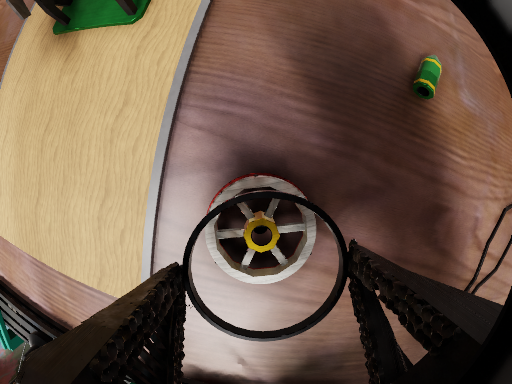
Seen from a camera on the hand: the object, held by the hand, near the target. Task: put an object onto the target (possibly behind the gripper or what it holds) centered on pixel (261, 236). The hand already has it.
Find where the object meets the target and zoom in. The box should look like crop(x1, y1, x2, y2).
crop(140, 140, 380, 380)
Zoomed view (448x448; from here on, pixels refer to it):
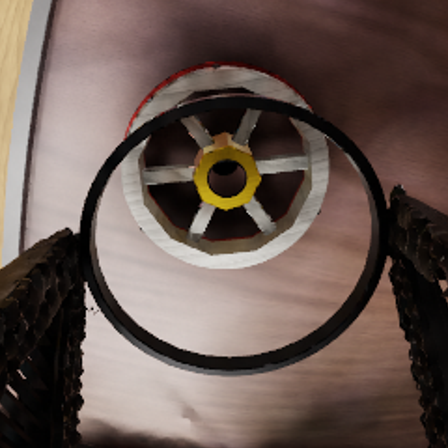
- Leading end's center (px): [235, 246]
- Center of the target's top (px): [227, 179]
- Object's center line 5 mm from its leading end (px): [237, 255]
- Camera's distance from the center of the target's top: 12.9 cm
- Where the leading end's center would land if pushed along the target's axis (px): [229, 206]

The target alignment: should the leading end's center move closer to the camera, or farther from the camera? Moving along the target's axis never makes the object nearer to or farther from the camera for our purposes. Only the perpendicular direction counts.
Closer

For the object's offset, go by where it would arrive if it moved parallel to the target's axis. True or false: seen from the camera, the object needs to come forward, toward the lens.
True
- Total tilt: 0.1°
